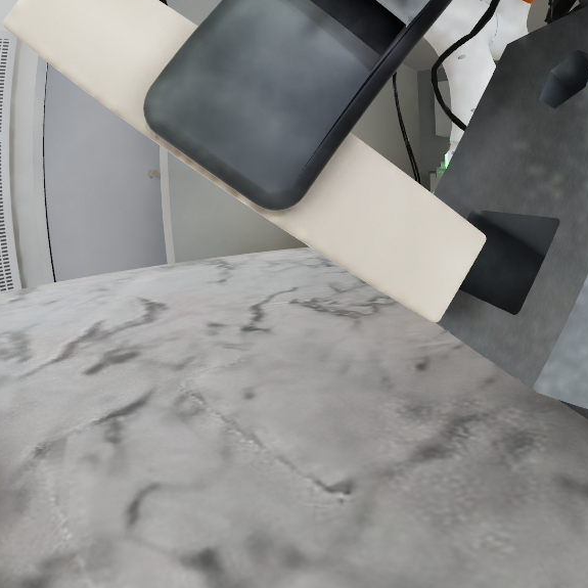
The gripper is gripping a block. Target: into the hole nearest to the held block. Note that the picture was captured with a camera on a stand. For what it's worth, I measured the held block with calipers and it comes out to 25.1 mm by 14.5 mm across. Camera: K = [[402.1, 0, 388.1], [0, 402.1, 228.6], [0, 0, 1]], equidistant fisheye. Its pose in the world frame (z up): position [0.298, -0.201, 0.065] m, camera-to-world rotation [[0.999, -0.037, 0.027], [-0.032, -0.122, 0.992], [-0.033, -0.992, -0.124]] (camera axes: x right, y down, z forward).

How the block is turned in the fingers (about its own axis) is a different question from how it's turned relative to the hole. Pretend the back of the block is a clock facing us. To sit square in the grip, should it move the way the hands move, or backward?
It should move the way the hands move, 4°.
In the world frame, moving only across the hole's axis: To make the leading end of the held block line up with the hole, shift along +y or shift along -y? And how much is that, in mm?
-y, 2.6 mm
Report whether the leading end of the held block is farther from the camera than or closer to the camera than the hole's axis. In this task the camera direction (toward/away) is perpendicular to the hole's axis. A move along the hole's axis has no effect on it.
Farther
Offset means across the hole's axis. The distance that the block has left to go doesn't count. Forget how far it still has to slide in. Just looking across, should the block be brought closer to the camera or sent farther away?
closer
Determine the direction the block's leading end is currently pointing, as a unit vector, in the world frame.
[0.77, 0.22, -0.60]
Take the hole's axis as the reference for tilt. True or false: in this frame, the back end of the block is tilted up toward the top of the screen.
True
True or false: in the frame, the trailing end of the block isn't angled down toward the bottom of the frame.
True
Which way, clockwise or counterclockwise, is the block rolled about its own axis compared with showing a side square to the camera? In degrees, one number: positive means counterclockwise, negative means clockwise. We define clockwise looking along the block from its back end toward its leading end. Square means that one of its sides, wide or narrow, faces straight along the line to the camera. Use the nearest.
7
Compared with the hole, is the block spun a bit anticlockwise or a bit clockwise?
anticlockwise
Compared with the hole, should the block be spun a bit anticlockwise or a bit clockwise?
clockwise
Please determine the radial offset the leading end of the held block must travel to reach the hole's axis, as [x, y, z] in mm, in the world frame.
[4.6, -2.6, 6.1]
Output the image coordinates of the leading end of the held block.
[427, 268]
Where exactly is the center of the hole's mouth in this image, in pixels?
[491, 253]
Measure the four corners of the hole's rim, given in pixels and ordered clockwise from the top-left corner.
[471, 209], [561, 218], [517, 316], [437, 278]
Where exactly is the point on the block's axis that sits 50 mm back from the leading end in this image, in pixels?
[168, 90]
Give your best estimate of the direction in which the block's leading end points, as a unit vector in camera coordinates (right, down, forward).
[0.78, 0.54, 0.32]
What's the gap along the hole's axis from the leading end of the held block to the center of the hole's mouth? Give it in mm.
7.6 mm
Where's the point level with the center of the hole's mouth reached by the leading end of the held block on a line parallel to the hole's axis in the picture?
[461, 286]
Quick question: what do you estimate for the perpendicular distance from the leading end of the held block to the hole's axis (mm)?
8.1 mm
